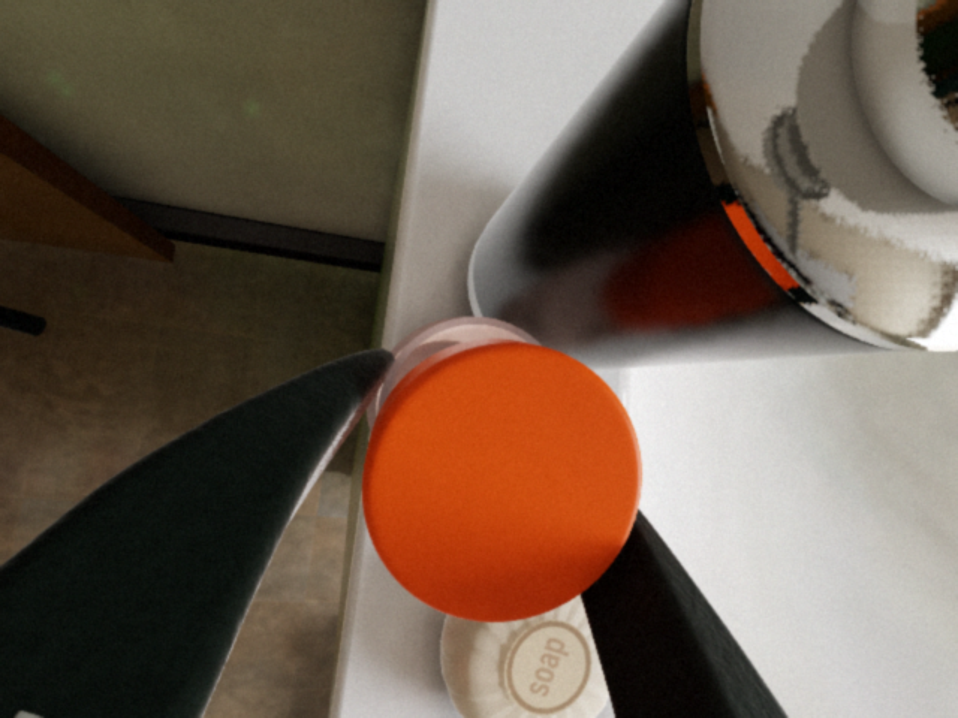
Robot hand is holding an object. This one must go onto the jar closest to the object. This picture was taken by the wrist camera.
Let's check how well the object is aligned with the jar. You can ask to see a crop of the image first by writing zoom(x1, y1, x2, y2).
zoom(270, 298, 690, 718)
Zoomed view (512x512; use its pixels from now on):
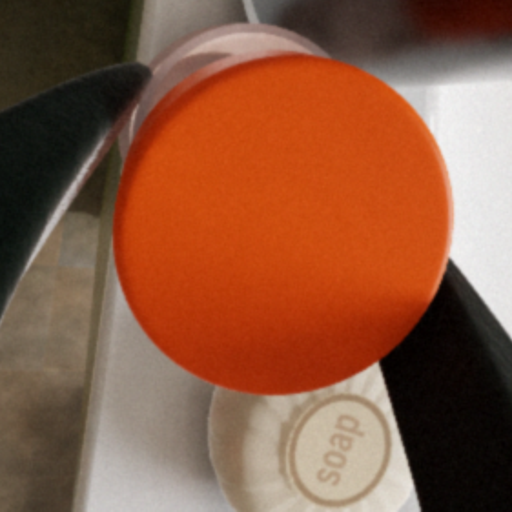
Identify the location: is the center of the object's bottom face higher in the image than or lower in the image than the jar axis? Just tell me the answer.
Lower
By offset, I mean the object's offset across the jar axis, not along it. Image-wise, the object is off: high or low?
Low
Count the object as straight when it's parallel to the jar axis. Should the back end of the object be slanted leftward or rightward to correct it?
It should be slanted rightward.
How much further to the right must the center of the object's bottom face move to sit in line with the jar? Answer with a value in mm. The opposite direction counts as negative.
+0.4
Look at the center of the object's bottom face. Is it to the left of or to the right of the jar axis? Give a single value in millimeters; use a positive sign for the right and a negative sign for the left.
-0.4
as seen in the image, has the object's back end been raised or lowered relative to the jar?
it's been lowered.
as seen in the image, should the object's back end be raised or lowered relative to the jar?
it should be raised.
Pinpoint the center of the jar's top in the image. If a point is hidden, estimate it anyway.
(253, 142)
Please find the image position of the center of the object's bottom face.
(271, 199)
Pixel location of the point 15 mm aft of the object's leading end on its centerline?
(289, 226)
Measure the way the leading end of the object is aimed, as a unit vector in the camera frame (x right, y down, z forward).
[-0.16, -0.09, 0.98]
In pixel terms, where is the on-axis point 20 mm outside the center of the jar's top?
(279, 148)
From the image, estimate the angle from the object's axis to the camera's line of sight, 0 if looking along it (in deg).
20°
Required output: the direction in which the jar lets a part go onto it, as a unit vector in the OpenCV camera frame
[-0.23, 0.05, 0.97]
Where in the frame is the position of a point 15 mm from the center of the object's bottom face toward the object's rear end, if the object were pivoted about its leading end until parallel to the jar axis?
(296, 213)
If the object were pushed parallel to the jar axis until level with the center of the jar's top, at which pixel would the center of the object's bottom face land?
(251, 187)
